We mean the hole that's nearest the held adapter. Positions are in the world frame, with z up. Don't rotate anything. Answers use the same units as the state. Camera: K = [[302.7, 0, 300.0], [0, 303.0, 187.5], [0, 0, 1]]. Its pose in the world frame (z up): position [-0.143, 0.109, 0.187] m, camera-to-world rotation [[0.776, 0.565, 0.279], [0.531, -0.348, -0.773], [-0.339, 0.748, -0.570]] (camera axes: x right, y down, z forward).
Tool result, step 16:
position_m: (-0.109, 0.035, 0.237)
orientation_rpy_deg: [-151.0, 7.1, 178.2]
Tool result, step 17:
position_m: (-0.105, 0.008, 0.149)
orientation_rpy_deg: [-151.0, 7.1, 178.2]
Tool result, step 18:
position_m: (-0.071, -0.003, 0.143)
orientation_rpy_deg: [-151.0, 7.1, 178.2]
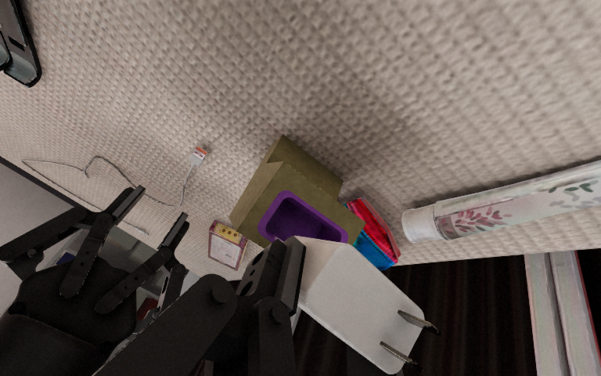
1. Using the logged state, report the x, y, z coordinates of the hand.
(-0.071, -0.003, 0.143)
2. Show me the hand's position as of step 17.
(-0.105, 0.008, 0.149)
